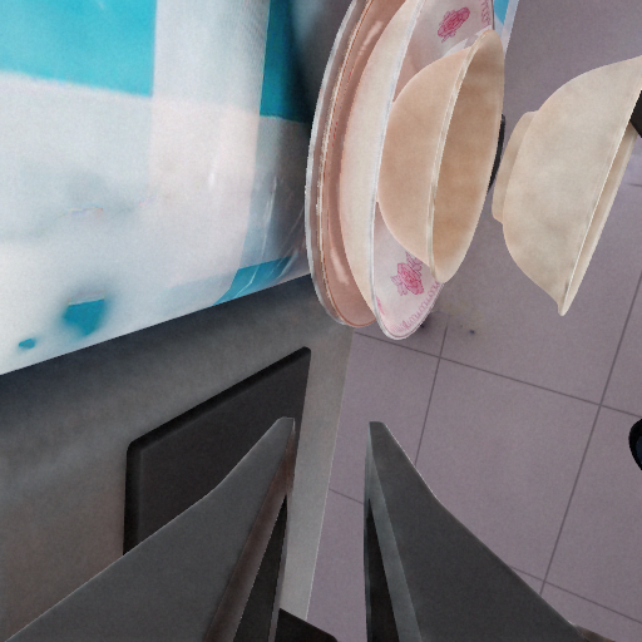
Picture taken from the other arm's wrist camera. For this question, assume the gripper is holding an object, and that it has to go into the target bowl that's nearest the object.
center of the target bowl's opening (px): (470, 163)
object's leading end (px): (511, 167)
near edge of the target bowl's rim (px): (441, 159)
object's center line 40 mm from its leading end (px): (603, 187)
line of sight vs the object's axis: 78.5 degrees
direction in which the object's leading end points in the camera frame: [-0.85, -0.33, 0.41]
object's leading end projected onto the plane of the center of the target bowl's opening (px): (470, 161)

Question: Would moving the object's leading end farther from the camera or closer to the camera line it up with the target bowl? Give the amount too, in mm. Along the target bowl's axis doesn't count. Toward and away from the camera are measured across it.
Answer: Unclear from this view: somewhere between 3 mm closer and 9 mm farther. A closer look or another angle would help.

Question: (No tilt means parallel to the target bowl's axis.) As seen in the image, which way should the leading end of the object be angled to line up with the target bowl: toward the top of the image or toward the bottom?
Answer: bottom

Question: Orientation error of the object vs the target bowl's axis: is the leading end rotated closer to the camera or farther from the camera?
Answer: farther

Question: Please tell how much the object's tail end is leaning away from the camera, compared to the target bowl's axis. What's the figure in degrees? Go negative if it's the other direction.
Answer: -3.2
